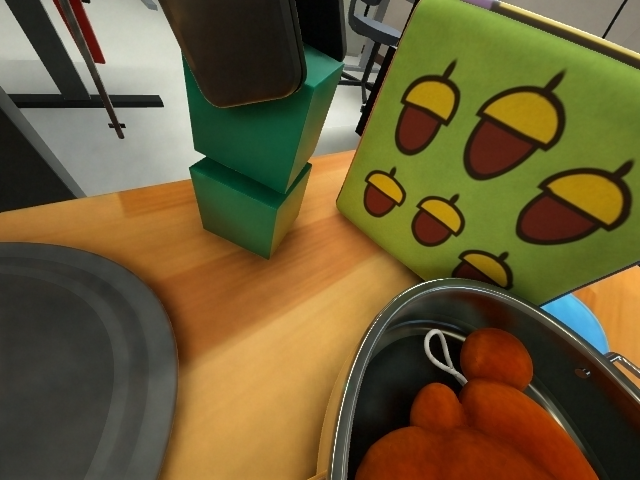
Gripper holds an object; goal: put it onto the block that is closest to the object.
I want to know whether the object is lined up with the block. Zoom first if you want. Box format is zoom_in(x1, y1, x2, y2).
zoom_in(180, 40, 440, 300)
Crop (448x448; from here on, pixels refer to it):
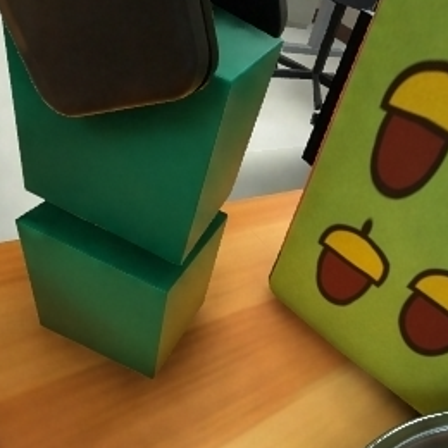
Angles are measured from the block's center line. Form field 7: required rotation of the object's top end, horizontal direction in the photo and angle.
Left, 3.8°
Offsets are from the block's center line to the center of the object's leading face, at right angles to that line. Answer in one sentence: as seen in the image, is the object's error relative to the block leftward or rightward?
Its error is rightward.
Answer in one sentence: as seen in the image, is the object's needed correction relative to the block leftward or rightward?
Its needed correction is leftward.
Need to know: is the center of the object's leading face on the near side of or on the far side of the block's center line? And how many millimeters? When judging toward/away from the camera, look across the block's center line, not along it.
4 mm to the far side
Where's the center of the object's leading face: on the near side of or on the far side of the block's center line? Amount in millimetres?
4 mm to the far side
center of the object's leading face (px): (142, 192)
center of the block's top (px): (134, 215)
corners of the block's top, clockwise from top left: (11, 218), (110, 156), (229, 213), (167, 293)
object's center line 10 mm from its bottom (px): (149, 143)
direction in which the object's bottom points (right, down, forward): [-0.33, 0.56, 0.76]
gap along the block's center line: 3 mm
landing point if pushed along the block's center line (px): (141, 204)
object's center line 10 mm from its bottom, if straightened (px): (145, 141)
